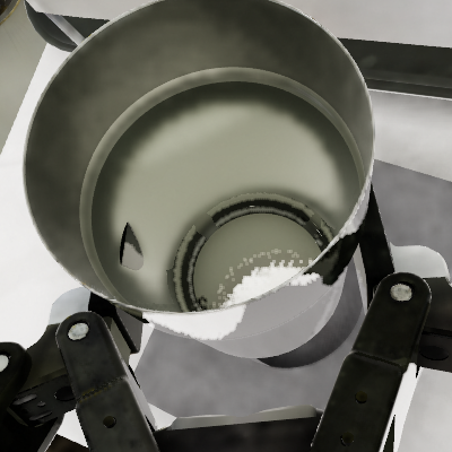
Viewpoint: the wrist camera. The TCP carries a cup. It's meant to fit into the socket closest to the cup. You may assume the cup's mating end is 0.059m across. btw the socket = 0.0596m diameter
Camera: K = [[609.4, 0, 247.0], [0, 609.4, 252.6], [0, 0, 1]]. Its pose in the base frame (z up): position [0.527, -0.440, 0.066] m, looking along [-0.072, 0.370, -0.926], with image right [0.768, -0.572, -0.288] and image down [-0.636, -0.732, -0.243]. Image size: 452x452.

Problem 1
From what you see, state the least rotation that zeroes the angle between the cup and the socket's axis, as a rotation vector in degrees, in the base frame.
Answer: [-2, -8, 0]
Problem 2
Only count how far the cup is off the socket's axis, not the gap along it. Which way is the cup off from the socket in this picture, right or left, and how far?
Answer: Left, 2.5 mm
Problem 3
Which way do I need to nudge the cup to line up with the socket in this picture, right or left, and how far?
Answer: Right, 2.5 mm
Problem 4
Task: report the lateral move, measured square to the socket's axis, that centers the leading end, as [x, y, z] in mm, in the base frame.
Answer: [2.5, -0.8, 0.0]
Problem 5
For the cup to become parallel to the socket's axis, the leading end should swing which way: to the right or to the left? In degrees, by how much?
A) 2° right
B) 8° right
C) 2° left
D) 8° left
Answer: B
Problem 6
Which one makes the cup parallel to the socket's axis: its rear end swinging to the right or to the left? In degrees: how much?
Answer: Left, 8°
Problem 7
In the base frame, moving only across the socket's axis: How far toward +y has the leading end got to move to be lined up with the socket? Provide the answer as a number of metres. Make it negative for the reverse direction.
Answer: -0.0008
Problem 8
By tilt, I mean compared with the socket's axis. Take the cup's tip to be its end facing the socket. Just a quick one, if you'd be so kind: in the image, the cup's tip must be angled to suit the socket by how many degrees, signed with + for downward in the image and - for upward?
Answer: -3°
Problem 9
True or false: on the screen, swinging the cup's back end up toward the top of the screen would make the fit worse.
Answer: True
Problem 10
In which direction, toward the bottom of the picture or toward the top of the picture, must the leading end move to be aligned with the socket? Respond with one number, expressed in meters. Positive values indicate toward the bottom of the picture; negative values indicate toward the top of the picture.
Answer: -0.0008
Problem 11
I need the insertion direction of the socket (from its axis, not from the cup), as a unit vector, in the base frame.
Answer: [0.00, 0.00, -1.00]
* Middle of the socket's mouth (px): (286, 289)
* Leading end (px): (259, 275)
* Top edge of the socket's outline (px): (285, 215)
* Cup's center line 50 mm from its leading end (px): (233, 224)
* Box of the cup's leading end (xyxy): [183, 203, 337, 353]
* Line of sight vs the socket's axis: 17°
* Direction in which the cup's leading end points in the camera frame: [0.15, 0.30, 0.94]
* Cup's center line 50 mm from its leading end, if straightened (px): (207, 236)
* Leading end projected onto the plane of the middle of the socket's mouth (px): (279, 292)
